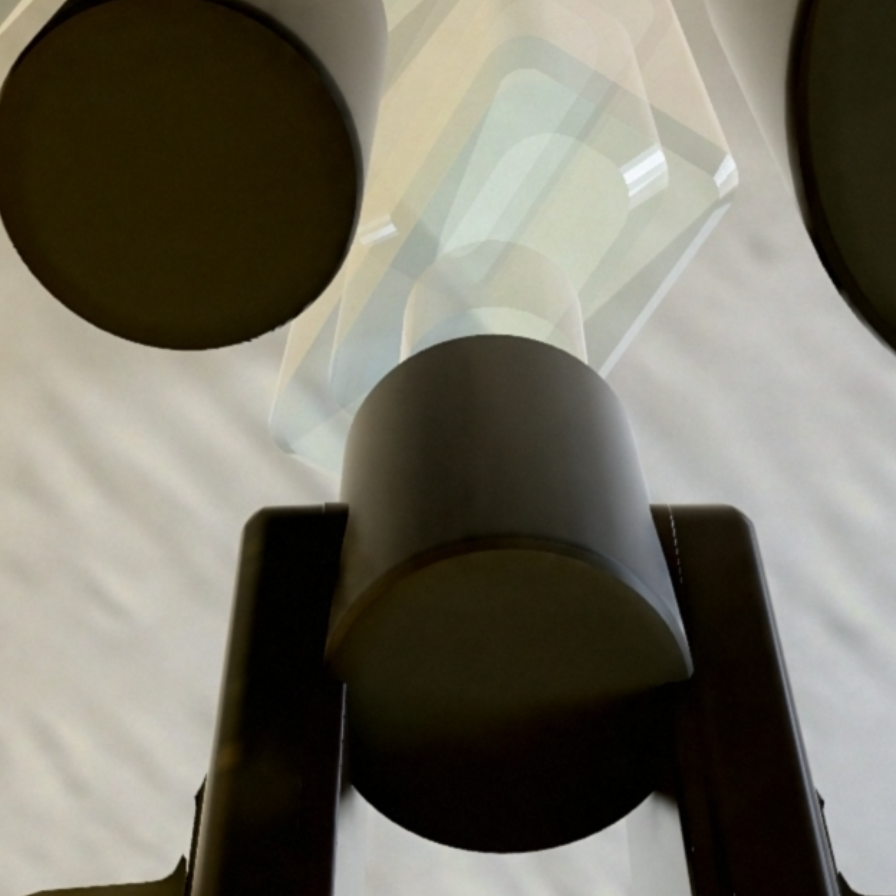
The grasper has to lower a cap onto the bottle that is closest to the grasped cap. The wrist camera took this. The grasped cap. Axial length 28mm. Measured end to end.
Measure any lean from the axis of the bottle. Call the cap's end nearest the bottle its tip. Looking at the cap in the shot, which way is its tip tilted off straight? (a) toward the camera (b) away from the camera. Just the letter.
b

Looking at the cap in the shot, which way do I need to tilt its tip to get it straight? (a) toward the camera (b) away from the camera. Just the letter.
a

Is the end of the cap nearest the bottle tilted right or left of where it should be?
left

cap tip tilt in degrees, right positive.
-2

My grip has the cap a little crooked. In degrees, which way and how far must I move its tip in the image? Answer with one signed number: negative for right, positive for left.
-2°

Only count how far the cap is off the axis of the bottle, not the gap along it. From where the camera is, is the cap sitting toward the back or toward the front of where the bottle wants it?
back
